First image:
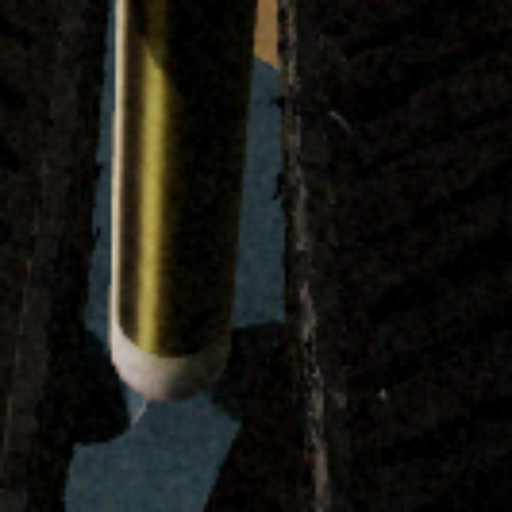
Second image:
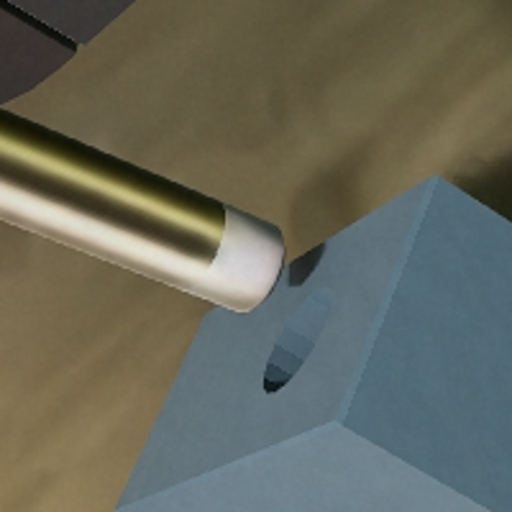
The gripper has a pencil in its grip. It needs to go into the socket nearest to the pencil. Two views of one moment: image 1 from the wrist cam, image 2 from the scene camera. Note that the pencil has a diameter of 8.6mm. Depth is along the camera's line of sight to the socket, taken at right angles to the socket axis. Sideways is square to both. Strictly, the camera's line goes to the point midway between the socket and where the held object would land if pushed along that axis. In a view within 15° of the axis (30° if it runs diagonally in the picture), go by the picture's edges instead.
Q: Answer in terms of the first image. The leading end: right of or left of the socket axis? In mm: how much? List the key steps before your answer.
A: Leading end at [169, 349], socket at [79, 371]
Gap along the axis ≈ 4.9 mm
Pushed straight in, it lands at [151, 384]
Its miss has a component of 70.3 px right
Scale that way ≈ 13.94 px/mm
Offset = 70.3 / 13.94 = 5.0 mm
=> Right, 5.0 mm
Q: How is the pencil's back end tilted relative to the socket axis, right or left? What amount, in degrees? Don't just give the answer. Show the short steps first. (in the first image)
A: Leading end at [169, 349]
30 mm back along its center line: [181, 114]
If it were straight, that would be at [295, 110]
The difference has a component of 99.3 px left
At about 15.65 px/mm, that's 99.3 / 15.65 = 6.3 mm
Its back end leans asin(6.3 / 30) = 12° that way, so its leading end points right
=> Left, 12°
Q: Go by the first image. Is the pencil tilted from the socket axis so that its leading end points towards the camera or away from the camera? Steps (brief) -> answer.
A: Leading end at [169, 349]
30 mm back along its center line: [181, 114]
If it were straight, that would be at [295, 110]
The difference has a component of 50.0 px towards the camera
At about 12.61 px/mm, that's 50.0 / 12.61 = 4.0 mm
Its back end leans asin(4.0 / 30) = 8° that way, so its leading end points away from the camera
=> Away
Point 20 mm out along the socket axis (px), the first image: [153, 220]
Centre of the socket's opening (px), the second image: [297, 339]
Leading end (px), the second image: [263, 270]
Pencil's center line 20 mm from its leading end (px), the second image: [69, 191]
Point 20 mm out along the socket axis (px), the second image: [106, 226]
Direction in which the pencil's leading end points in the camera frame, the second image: [0.78, 0.39, 0.49]
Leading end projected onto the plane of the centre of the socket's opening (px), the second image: [307, 297]
